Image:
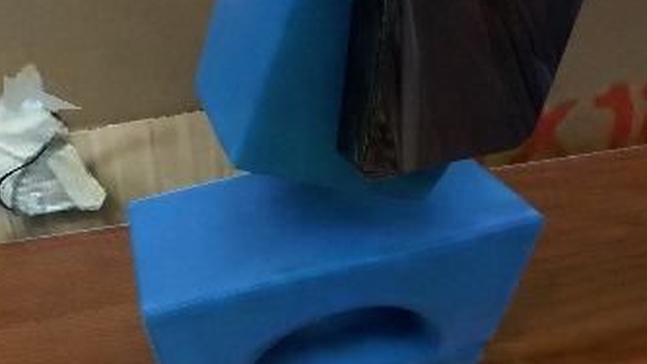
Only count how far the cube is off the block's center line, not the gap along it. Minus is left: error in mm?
-1.7 mm

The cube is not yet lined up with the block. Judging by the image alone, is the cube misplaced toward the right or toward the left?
Toward the left

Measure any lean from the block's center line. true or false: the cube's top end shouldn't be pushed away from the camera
true

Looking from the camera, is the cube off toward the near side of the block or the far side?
Far side

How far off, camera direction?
2.7 mm too far from the camera.

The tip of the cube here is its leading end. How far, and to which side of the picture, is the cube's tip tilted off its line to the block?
23° to the left
